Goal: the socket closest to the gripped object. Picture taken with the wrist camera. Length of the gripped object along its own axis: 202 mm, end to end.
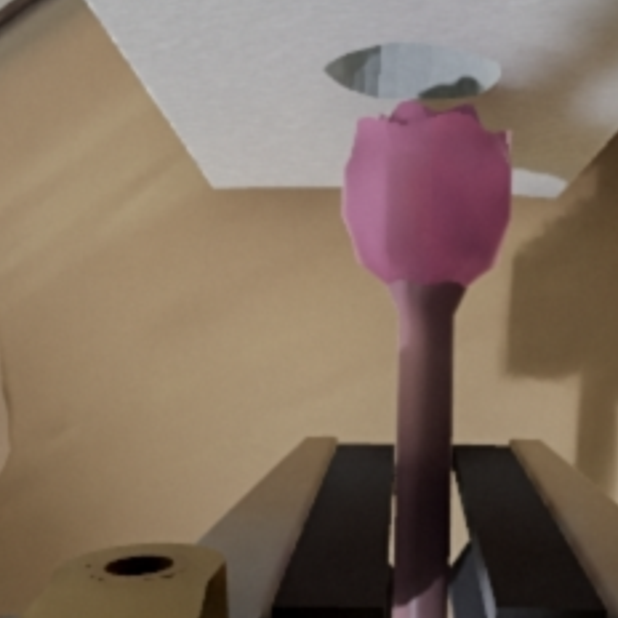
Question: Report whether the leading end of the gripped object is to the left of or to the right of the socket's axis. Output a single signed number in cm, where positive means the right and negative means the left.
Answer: 0.21
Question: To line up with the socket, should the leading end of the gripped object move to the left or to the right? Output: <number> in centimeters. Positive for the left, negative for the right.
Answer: 0.21
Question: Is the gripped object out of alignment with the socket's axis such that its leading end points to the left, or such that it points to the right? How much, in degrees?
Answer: 1° left
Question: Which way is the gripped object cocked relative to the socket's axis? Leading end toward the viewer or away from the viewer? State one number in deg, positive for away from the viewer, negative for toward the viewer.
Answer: -5
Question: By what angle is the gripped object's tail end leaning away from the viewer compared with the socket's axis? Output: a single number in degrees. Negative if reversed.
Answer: 5
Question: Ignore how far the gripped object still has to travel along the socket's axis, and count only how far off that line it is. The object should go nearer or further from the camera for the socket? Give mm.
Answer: Nearer, 1.6 mm.
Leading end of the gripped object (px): (430, 111)
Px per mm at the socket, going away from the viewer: 2.7
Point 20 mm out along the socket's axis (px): (409, 227)
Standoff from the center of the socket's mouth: 0.44 cm
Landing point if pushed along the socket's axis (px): (431, 78)
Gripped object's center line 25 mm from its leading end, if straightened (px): (424, 305)
